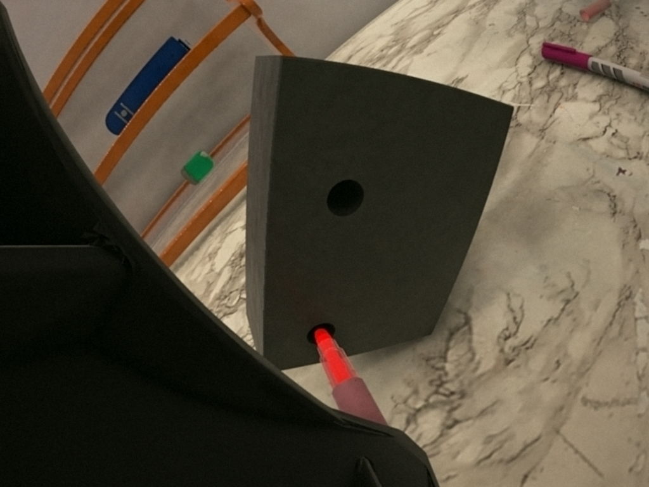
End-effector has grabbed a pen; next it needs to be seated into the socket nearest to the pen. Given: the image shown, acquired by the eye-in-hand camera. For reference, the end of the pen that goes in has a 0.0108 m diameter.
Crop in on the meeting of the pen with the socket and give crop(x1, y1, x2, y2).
crop(220, 270, 370, 420)
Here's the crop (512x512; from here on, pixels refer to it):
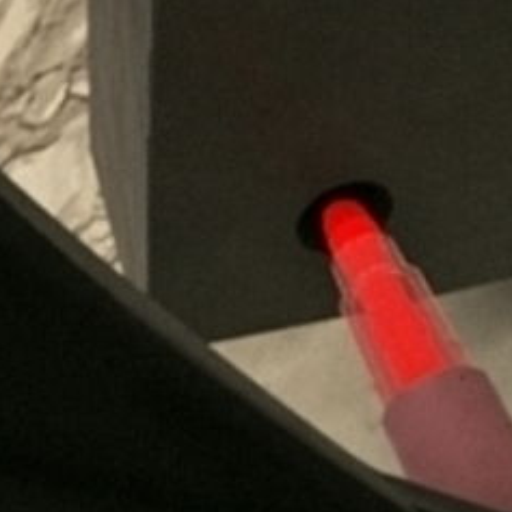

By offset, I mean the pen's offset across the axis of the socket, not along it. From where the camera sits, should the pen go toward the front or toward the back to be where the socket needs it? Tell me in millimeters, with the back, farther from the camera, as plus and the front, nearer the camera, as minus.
+6.3 mm

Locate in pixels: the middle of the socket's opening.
(345, 218)

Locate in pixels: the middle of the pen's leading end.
(338, 204)

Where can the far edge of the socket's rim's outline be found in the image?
(358, 245)

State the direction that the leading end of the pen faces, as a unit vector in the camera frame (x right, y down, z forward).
[-0.35, -0.52, 0.78]

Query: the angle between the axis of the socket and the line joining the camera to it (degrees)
53

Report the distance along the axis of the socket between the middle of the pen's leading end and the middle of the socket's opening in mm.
2.8 mm

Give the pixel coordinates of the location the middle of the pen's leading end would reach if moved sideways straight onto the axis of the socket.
(353, 236)

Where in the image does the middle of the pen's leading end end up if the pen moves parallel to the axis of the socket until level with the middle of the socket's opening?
(329, 185)

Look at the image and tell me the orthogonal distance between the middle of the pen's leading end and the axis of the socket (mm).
6.3
